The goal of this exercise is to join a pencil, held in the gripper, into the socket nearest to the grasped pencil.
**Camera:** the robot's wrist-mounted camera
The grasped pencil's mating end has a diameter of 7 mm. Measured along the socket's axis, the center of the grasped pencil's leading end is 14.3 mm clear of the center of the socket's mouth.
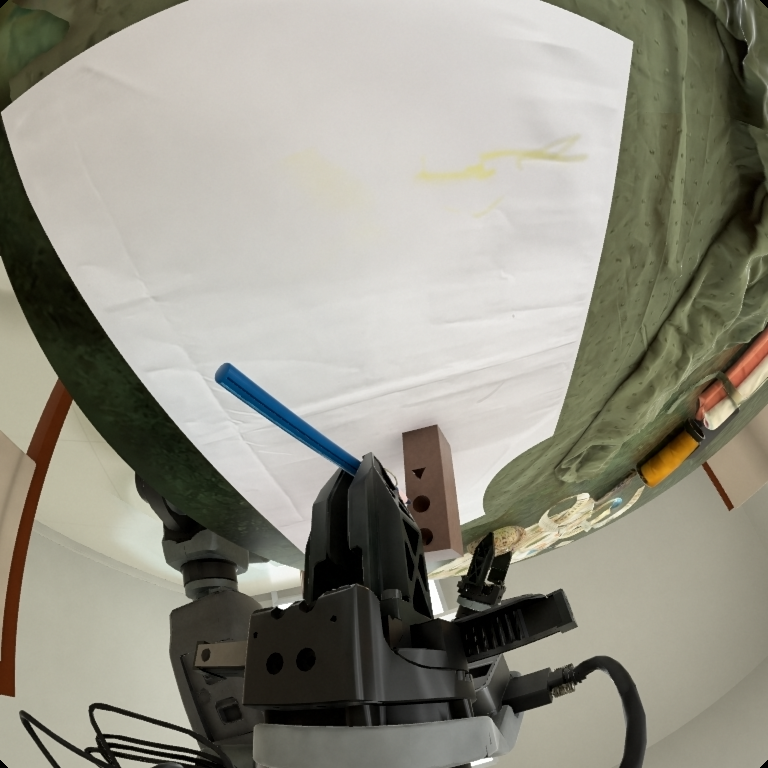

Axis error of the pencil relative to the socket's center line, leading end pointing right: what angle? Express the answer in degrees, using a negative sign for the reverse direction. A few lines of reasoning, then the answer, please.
Leading end at [410, 503]
50 mm back along its center line: [363, 473]
If it were straight, that would be at [371, 470]
The difference has a component of 7.7 px left
At about 2.1 px/mm, that's 7.7 / 2.1 = 3.7 mm
Its back end leans asin(3.7 / 50) = 4° that way, so its leading end points right
Answer: +4

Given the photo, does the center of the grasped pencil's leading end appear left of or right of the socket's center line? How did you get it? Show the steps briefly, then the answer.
Leading end at [410, 503], socket at [421, 503]
Gap along the axis ≈ 14.3 mm
Pushed straight in, it lands at [418, 510]
Its miss has a component of 3.3 px left
Scale that way ≈ 1.66 px/mm
Offset = 3.3 / 1.66 = 2.0 mm
Answer: left

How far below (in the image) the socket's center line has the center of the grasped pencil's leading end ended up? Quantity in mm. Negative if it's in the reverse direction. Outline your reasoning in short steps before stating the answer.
Leading end at [410, 503], socket at [421, 503]
Gap along the axis ≈ 14.3 mm
Pushed straight in, it lands at [418, 510]
Its miss has a component of 5.9 px down in the image
Scale that way ≈ 1.62 px/mm
Offset = 5.9 / 1.62 = 3.6 mm
Answer: +3.6

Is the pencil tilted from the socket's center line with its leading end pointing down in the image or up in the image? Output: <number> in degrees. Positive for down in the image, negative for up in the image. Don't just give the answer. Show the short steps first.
Leading end at [410, 503]
50 mm back along its center line: [363, 473]
If it were straight, that would be at [371, 470]
The difference has a component of 1.4 px down in the image
At about 2.09 px/mm, that's 1.4 / 2.09 = 0.7 mm
Its back end leans asin(0.7 / 50) = 1° that way, so its leading end points up in the image
Answer: -1
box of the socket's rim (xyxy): [412, 495, 430, 512]
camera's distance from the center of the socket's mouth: 21.9 cm
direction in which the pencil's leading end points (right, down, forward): [0.46, 0.52, 0.72]
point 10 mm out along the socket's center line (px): [415, 498]
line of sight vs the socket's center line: 25°
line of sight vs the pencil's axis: 29°
